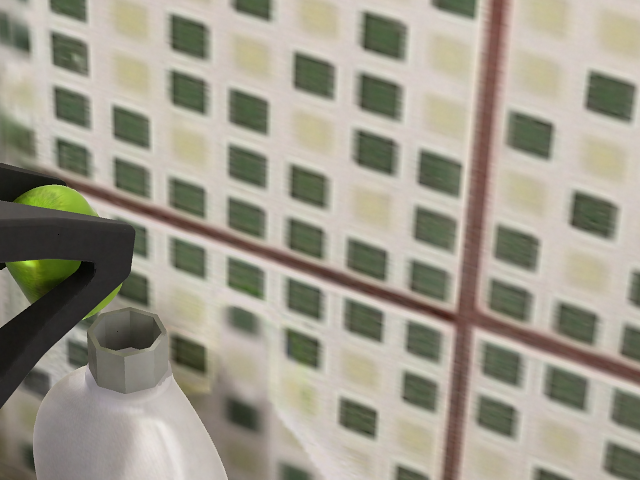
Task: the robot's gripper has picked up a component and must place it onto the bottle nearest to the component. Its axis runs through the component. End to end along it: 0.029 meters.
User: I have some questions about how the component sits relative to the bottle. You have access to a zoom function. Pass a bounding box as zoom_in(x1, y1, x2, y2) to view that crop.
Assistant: zoom_in(0, 210, 240, 450)
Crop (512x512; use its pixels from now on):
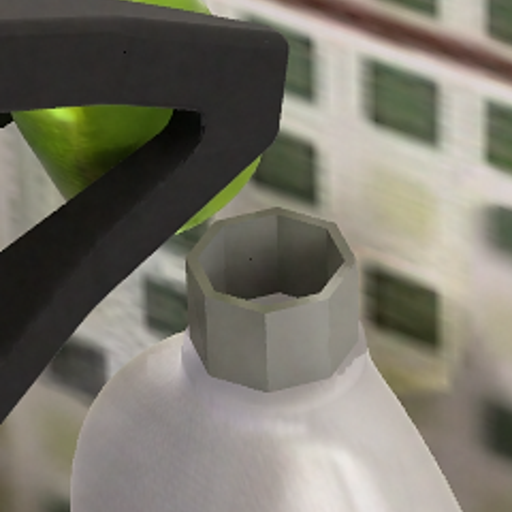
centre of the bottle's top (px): [271, 258]
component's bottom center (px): [166, 155]
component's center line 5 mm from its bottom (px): [151, 130]
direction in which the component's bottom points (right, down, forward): [0.27, 0.62, 0.74]

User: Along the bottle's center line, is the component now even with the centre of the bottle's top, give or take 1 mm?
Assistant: no
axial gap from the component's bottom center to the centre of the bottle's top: 19.8 mm
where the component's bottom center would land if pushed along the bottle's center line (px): [172, 283]

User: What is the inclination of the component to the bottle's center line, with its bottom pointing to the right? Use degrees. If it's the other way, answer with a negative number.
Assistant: 18.9

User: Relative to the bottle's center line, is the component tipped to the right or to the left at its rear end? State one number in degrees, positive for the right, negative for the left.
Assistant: -18.9

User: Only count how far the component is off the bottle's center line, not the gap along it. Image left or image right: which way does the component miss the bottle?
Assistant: Image left

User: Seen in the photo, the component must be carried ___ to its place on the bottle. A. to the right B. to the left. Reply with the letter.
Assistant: A

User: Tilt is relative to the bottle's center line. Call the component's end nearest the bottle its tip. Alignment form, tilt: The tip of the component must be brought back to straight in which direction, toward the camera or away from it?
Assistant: The tip must be brought back 12.0° toward the camera.

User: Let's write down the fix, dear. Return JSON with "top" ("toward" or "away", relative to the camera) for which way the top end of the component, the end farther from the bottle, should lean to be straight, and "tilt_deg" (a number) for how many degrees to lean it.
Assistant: {"top": "away", "tilt_deg": 12.0}

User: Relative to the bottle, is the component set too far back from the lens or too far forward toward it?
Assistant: Too far forward toward the lens, 3.9 mm.

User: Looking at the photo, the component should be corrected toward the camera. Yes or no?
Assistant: No
